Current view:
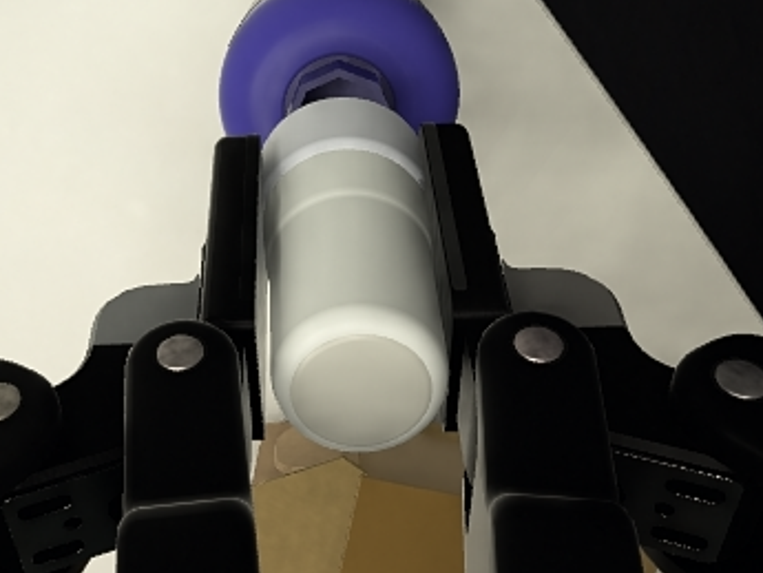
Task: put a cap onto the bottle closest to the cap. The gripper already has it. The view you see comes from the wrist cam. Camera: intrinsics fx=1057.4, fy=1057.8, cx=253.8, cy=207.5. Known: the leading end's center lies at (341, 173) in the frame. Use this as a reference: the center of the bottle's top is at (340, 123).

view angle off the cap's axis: 27°
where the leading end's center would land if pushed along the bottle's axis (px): (338, 119)

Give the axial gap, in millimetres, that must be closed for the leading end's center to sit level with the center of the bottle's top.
Can't tell exactly when looking along the axis: probably 22 to 42 mm. A look from the side would settle it.

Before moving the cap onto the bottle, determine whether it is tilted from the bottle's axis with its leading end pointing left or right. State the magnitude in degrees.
left, 2°
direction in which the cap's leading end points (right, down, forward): [0.03, -0.48, 0.88]
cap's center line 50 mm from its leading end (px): (360, 384)

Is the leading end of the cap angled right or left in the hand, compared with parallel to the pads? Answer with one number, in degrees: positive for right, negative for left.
0

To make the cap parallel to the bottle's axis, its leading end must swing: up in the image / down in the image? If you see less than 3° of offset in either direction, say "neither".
down

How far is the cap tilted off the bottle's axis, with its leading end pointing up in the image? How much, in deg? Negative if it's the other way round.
12
